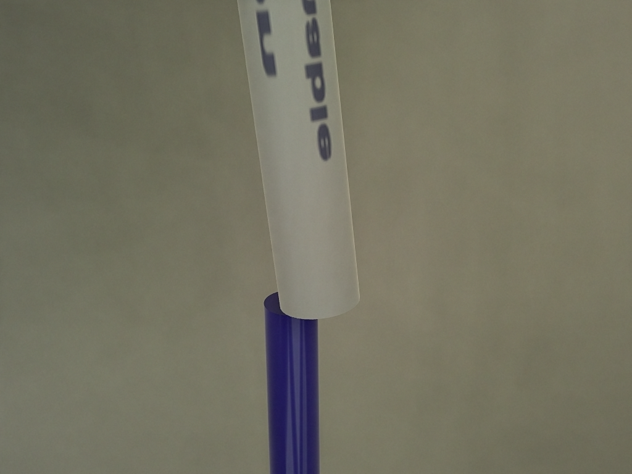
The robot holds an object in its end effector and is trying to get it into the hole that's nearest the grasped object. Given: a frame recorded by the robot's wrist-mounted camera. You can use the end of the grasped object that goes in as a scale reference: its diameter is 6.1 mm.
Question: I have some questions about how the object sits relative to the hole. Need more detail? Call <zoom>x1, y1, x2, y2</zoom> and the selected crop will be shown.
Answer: <zoom>120, 154, 440, 474</zoom>
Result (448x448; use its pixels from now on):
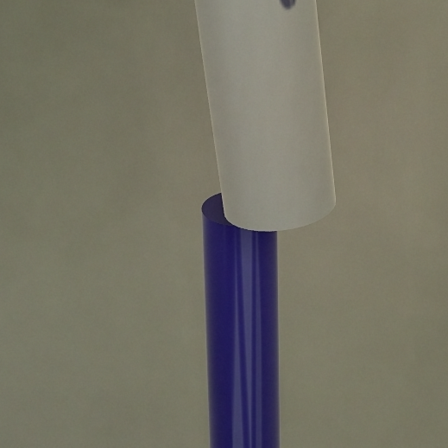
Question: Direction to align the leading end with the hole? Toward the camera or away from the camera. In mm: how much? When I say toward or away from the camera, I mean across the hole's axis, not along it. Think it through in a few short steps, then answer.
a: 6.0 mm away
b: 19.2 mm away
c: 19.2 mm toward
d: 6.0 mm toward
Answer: Leading end at (239, 207), hole at (279, 205)
Gap along the axis ≈ 2.4 mm
Pushed straight in, it lands at (235, 179)
Its miss has a component of 31.7 px away from the camera
Scale that way ≈ 5.3 px/mm
Offset = 31.7 / 5.3 = 6.0 mm
Final answer: d
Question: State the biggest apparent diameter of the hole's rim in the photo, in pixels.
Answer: 94
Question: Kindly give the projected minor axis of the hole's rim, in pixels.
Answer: 39
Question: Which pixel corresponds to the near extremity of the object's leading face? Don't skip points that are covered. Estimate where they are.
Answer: (240, 225)
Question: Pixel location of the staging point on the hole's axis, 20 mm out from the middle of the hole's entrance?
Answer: (307, 434)
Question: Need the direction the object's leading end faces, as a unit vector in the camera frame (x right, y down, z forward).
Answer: [-0.01, -0.92, -0.39]
